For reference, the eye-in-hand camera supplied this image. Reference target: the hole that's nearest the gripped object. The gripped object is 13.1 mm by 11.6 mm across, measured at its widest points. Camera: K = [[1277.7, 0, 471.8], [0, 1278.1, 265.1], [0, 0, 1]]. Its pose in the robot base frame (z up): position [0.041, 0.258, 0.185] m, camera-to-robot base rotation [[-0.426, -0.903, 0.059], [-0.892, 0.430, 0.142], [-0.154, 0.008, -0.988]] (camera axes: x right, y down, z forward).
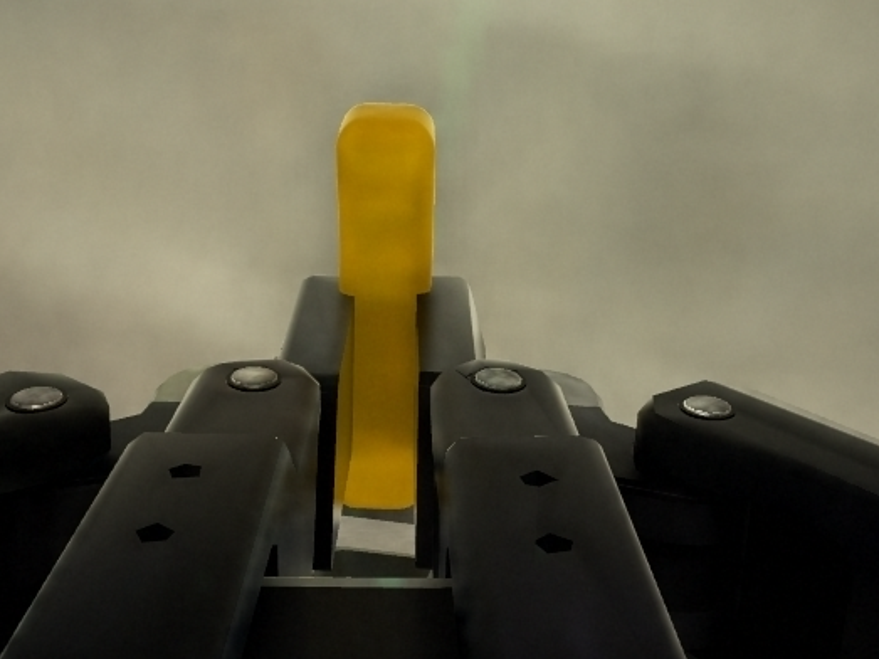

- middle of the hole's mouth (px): x=366, y=580

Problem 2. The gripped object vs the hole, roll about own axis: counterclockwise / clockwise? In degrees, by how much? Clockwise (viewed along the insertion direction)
counterclockwise, 11°

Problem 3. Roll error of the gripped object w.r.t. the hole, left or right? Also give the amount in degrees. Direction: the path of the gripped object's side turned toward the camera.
right, 11°

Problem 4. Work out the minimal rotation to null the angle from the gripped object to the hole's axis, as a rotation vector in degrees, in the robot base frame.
[5, 9, 2]

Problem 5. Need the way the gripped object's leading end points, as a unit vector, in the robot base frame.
[-0.79, 0.49, -0.38]

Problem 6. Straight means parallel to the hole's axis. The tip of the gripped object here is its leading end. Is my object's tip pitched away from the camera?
Yes.
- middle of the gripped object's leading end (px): x=380, y=491

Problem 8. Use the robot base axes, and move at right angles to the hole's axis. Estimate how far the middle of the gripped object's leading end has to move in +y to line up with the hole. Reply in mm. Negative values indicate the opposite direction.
0.5
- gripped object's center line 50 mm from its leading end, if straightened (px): x=391, y=115
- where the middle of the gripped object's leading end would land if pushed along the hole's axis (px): x=378, y=553

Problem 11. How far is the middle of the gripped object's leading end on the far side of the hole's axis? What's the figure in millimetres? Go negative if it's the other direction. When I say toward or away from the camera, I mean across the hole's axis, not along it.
7.9
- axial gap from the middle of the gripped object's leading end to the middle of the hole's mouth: 8.8 mm

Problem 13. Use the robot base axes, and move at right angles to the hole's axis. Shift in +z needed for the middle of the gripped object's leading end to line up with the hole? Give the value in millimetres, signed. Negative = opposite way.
7.8

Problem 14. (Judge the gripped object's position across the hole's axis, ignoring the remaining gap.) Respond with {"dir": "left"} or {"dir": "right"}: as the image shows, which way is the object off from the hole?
{"dir": "right"}

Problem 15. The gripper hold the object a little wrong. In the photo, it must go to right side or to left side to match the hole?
Left side
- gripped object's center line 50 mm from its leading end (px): x=385, y=131
